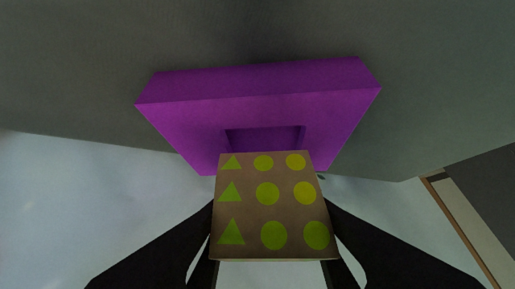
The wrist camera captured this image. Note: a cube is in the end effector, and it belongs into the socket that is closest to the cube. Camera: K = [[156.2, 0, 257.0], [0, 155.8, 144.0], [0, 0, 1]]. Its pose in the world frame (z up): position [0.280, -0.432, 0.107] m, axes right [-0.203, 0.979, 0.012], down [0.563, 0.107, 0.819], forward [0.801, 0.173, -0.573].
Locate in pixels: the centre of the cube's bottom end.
(265, 172)
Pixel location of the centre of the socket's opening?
(263, 151)
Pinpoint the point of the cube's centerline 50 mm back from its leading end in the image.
(267, 248)
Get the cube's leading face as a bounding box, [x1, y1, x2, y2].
[219, 149, 308, 187]
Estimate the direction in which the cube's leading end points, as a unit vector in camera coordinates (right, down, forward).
[0.00, -0.79, 0.61]
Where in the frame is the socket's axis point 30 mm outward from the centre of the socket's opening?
(265, 184)
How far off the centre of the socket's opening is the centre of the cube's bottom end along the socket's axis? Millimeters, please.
19.7 mm
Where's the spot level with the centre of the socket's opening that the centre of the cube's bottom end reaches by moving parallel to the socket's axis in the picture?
(264, 151)
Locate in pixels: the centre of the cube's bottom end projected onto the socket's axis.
(264, 172)
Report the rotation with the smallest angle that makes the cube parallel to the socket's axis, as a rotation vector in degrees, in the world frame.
[-1, 3, 0]
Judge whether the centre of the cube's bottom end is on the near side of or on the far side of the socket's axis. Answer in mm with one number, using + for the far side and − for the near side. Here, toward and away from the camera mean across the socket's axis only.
-0.1
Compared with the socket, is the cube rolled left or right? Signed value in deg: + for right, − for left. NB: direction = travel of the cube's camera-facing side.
0
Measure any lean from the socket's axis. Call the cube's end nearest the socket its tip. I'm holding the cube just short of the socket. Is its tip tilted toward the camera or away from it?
Away from the camera.
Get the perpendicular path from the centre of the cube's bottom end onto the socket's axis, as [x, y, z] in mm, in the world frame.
[0.2, -0.2, 0.0]
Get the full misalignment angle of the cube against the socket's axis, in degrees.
3°
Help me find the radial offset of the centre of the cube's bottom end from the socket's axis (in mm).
0.3 mm
